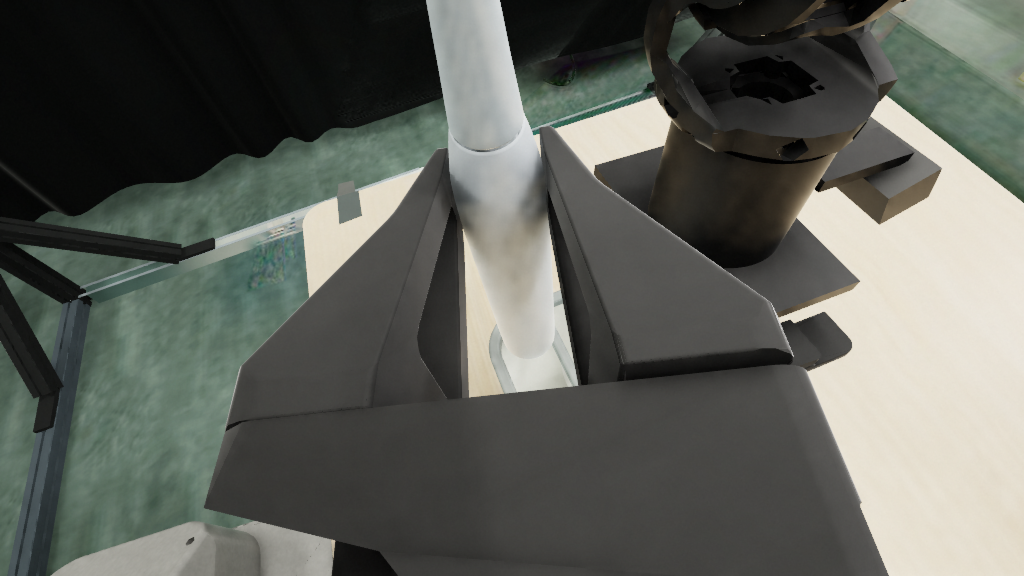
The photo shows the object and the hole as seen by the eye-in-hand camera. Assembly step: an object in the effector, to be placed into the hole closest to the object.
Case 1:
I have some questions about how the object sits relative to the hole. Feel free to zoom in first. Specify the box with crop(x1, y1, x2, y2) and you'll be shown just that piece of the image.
crop(420, 150, 720, 450)
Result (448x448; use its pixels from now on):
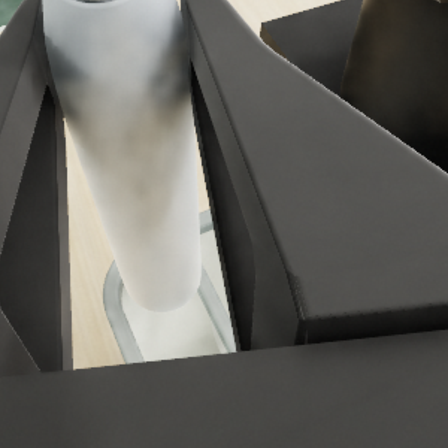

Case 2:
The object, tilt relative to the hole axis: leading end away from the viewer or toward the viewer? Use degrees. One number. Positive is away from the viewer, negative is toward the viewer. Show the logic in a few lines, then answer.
If it were straight, the object would be seen about 28° from end-on
It's seen about 17° from end-on
Its top leans 28 - 17 = 11° toward the viewer, so its leading end points away from the viewer
Answer: +11
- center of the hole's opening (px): [172, 323]
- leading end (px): [162, 276]
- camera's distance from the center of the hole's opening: 26.7 cm
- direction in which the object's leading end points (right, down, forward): [0.09, 0.38, 0.92]
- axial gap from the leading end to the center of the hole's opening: 35.6 mm
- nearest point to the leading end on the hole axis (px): [162, 277]
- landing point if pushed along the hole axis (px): [172, 322]
